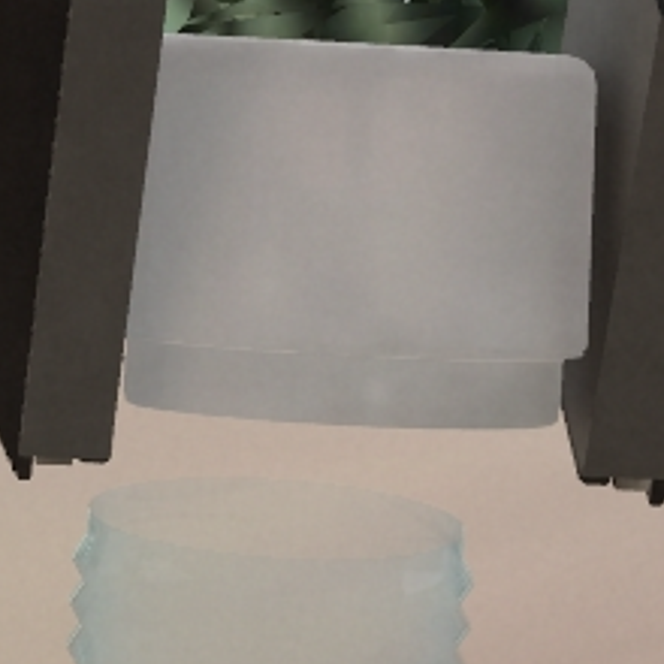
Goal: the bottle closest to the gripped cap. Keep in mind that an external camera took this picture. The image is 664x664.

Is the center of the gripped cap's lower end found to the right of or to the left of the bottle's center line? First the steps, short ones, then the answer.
Leading end at (341,412), bottle at (274,548)
Gap along the axis ≈ 9.4 mm
Pushed straight on, it lands at (332,550)
Its miss has a component of 57.9 px to the right
Scale that way ≈ 14.97 px/mm
Offset = 57.9 / 14.97 = 3.9 mm
Final answer: Right
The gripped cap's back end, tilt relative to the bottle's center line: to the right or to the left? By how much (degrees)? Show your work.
Leading end at (341,412)
20 mm back along its center line: (357,113)
If it were straight, that would be at (360,116)
The difference has a component of 3.3 px to the left
At about 15.09 px/mm, that's 3.3 / 15.09 = 0.2 mm
Its back end leans asin(0.2 / 20) = 1° that way, so its leading end points to the right
Final answer: 1° left
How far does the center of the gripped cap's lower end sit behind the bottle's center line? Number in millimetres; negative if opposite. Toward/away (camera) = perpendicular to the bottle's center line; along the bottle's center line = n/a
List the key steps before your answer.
Leading end at (341,412), bottle at (274,548)
Gap along the axis ≈ 9.4 mm
Pushed straight on, it lands at (332,550)
Its miss has a component of 1.3 px away from the viewer
Scale that way ≈ 3.19 px/mm
Offset = 1.3 / 3.19 = 0.4 mm
Final answer: +0.4
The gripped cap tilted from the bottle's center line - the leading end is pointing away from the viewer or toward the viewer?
Toward
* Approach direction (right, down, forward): [-0.07, 0.98, 0.18]
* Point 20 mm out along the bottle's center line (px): (292,254)
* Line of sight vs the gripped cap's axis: 87°
